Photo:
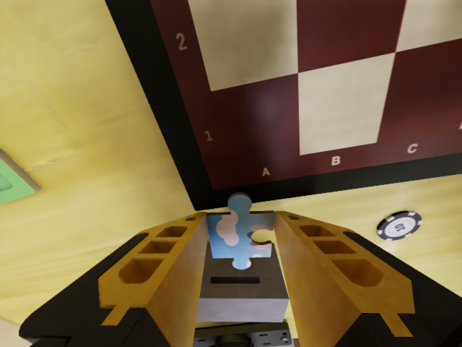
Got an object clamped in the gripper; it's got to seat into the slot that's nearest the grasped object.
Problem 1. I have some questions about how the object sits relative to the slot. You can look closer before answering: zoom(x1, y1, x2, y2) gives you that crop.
zoom(140, 160, 320, 340)
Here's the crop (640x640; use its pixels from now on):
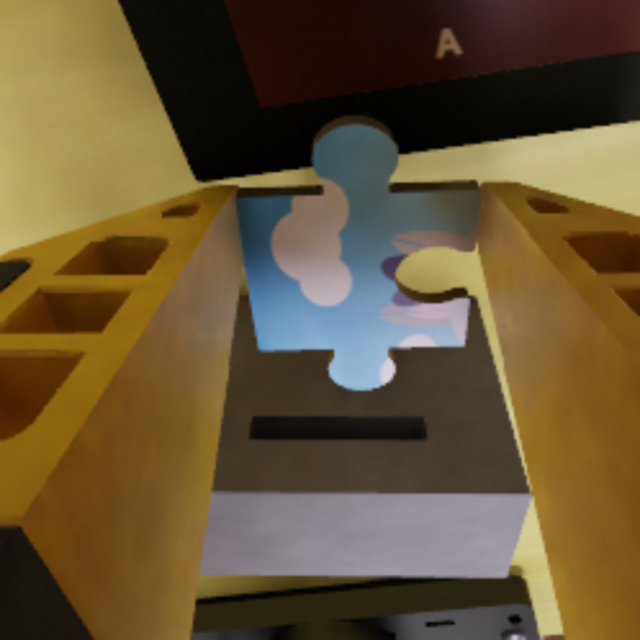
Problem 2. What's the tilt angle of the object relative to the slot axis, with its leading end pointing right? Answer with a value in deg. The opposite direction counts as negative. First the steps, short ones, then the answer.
Leading end at [362, 384]
50 mm back along its center line: [356, 213]
If it were straight, that would be at [367, 212]
The difference has a component of 10.4 px left
At about 5.71 px/mm, that's 10.4 / 5.71 = 1.8 mm
Its back end leans asin(1.8 / 50) = 2° that way, so its leading end points right
So: 2
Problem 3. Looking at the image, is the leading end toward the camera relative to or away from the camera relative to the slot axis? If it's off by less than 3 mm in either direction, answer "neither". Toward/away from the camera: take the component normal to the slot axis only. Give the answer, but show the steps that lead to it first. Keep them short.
Leading end at [362, 384], slot at [337, 428]
Gap along the axis ≈ 30.6 mm
Pushed straight in, it lands at [359, 460]
Its miss has a component of 30.9 px toward the camera
Scale that way ≈ 4.42 px/mm
Offset = 30.9 / 4.42 = 7.0 mm
So: Toward
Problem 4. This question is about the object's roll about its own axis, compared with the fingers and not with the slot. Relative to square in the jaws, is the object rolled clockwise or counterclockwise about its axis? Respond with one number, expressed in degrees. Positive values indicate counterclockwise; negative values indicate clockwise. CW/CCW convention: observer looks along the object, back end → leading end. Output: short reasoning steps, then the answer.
Across its leading end, its midline runs from [342, 384] to [381, 383]
Square in the fingers, that would run from [342, 384] to [381, 384]
So it's rolled about 1° counterclockwise
So: 1
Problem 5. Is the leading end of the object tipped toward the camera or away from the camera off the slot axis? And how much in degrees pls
Away, 1 degree
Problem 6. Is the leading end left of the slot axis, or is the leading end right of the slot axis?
Right
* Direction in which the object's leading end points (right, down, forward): [0.05, 0.88, 0.46]
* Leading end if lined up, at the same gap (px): [337, 352]
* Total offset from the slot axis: 9.0 mm
